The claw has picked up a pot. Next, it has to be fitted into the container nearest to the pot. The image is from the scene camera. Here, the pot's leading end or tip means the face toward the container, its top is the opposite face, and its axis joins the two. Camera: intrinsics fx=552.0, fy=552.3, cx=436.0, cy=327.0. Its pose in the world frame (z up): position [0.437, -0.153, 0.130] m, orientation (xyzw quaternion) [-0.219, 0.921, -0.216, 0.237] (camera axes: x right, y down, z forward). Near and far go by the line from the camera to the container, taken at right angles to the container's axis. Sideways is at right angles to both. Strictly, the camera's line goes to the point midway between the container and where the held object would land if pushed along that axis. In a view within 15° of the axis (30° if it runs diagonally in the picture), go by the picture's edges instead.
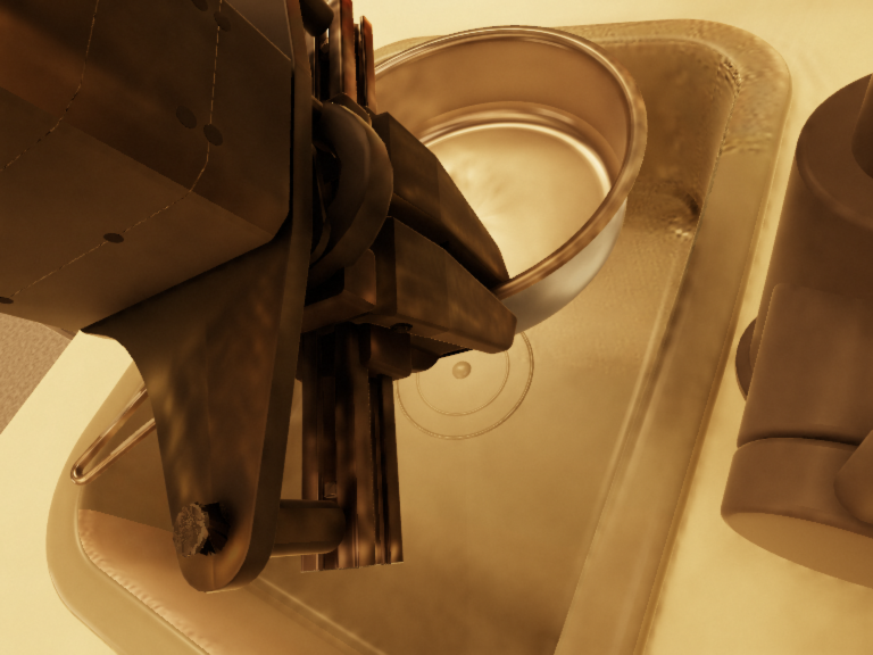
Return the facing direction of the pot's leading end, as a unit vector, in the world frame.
[0.04, 0.00, -1.00]

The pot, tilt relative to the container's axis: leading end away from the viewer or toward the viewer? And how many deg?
Away, 2°

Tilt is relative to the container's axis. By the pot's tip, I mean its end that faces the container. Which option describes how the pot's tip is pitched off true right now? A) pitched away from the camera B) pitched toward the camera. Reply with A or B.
A

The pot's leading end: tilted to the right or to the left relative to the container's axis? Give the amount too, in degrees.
Left, 1°

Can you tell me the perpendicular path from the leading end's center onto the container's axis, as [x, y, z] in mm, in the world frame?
[15.6, 20.9, 0.0]

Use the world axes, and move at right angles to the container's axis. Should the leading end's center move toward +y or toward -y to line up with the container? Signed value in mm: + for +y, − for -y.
21

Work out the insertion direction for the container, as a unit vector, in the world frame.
[0.00, 0.00, -1.00]

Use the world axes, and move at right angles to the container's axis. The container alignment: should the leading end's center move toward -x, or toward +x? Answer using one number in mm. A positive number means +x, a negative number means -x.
16

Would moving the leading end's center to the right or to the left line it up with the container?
Left

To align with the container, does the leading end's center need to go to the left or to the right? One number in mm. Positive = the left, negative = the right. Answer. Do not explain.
26

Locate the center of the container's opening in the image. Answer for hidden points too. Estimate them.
(401,278)

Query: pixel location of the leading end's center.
(468,222)

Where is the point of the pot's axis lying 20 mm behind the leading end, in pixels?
(448,174)

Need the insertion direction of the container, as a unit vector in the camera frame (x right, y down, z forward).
[0.34, 0.50, 0.79]

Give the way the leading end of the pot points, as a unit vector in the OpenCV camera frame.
[0.31, 0.49, 0.81]

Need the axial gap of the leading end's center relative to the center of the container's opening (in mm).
7 mm

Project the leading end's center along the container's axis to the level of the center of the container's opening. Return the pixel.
(475,238)

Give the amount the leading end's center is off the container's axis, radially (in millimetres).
26 mm
